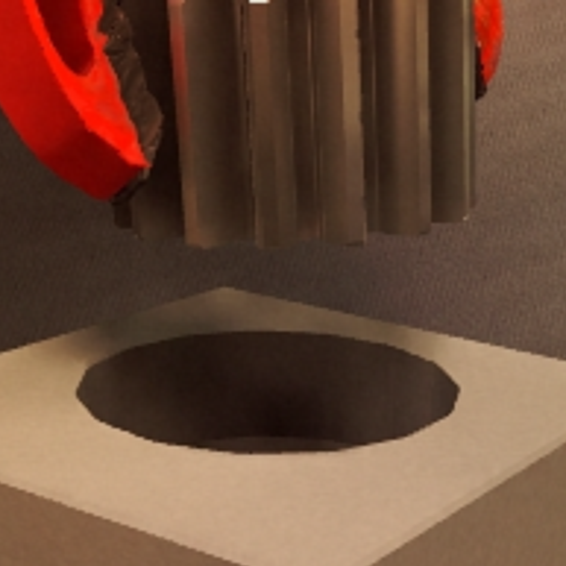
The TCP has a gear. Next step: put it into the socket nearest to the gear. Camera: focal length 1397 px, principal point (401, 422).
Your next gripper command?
Swing the gear's back end 4° to the right, pivoting on its leading end. Shift the gear 2.9 mm to the left and 6.1 mm toward the viewer. Then slide it straight in.
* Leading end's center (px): (296, 212)
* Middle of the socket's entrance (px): (270, 384)
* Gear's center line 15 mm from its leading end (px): (289, 82)
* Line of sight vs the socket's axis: 71°
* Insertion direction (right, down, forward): [-0.04, 0.94, 0.34]
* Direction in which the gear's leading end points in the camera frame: [0.03, 0.94, 0.33]
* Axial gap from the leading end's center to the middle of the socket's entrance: 19.4 mm
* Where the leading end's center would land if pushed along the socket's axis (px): (294, 368)
